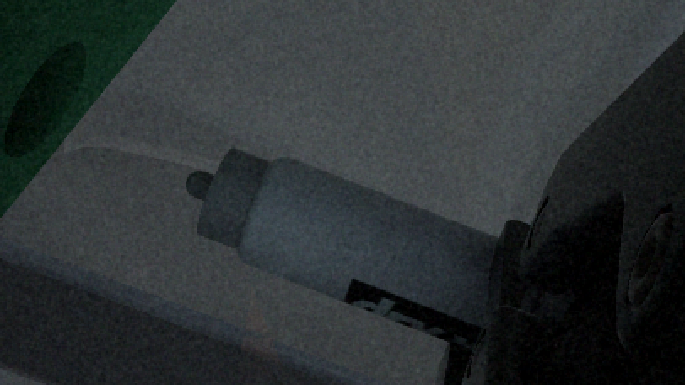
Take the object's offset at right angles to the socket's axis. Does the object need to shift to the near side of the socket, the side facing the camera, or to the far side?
far
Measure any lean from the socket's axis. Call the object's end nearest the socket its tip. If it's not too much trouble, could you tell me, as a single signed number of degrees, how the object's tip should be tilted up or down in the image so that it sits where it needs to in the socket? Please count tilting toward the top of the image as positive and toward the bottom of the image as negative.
+8.0°
